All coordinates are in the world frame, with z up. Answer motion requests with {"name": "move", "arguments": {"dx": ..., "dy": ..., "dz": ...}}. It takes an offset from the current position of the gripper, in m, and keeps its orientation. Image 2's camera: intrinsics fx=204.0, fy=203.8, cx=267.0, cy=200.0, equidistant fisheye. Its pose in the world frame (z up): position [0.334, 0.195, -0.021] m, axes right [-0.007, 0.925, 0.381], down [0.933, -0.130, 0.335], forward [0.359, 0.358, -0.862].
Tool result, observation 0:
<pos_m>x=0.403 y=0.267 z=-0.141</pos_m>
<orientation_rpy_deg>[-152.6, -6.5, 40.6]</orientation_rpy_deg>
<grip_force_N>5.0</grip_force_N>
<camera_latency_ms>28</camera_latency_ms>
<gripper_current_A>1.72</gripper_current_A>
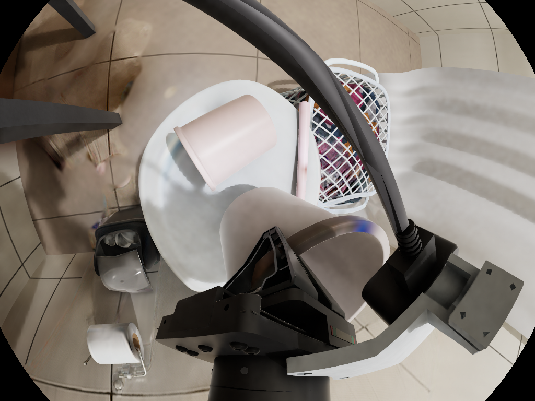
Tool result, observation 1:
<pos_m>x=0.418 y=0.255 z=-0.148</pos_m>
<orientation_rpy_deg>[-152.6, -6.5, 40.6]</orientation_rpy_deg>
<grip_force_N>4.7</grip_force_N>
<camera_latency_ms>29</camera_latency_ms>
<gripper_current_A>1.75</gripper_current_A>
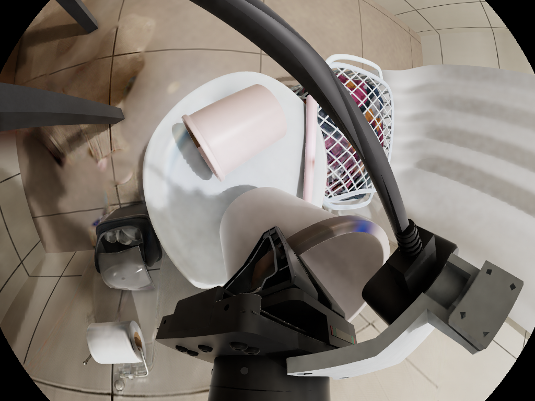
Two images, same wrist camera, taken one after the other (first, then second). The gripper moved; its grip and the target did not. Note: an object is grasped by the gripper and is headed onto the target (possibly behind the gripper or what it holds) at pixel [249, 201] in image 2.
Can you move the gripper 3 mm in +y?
{"name": "move", "arguments": {"dx": 0.000, "dy": 0.003, "dz": 0.000}}
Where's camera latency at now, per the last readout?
29 ms
